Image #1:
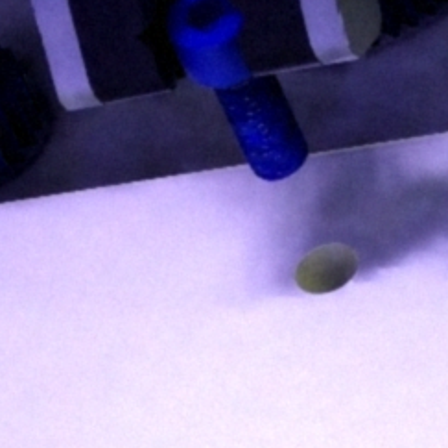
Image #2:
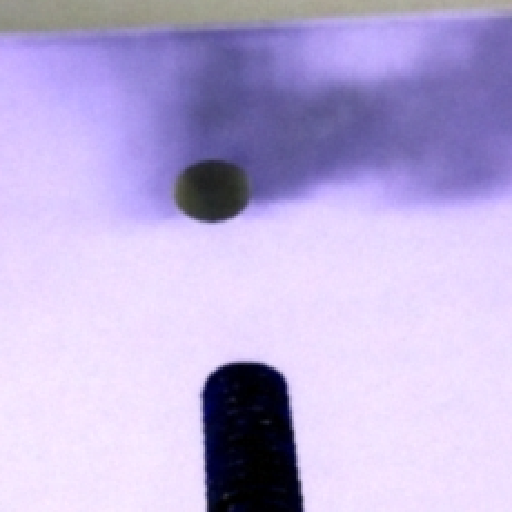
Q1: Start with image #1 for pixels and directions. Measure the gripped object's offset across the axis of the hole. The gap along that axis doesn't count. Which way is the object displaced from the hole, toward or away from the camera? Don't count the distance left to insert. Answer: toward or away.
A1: toward
